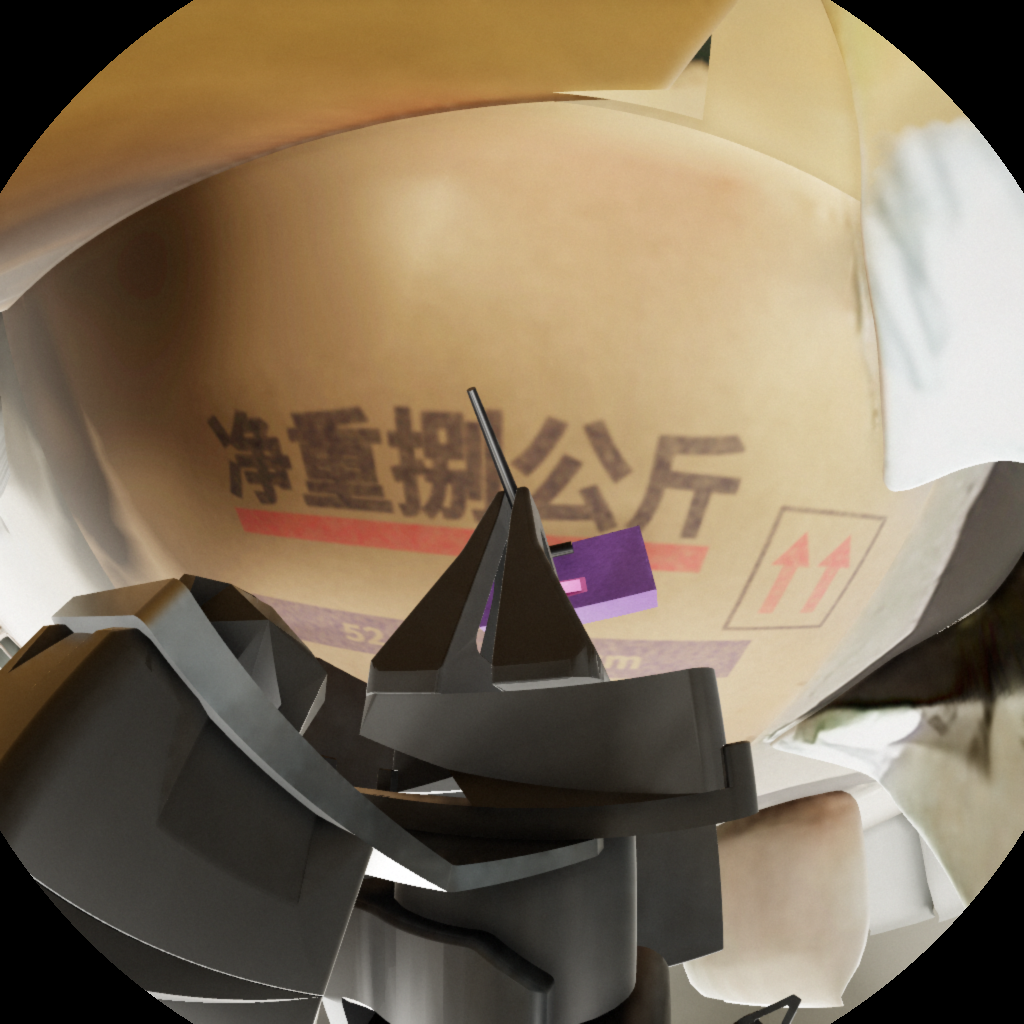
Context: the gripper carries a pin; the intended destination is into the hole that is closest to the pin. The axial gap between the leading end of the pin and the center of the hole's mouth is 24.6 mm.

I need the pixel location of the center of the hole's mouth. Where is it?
[547, 592]
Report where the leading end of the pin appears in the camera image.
[538, 559]
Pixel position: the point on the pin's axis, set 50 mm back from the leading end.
[496, 452]
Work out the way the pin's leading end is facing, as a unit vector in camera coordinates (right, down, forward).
[0.30, 0.74, 0.61]
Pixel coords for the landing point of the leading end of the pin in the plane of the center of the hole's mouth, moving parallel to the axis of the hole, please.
[554, 583]
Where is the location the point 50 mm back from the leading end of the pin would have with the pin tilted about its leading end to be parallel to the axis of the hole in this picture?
[490, 482]
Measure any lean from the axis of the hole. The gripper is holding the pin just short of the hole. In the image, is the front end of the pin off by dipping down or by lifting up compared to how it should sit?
down
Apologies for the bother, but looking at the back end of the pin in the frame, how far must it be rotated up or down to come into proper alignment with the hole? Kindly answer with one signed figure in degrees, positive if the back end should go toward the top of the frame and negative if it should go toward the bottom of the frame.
-16°
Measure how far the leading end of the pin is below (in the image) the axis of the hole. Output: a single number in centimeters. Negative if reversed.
-0.4
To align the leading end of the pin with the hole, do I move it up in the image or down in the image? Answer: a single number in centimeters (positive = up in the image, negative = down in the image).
-0.4
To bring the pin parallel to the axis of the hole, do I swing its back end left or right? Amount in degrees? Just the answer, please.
left, 1°
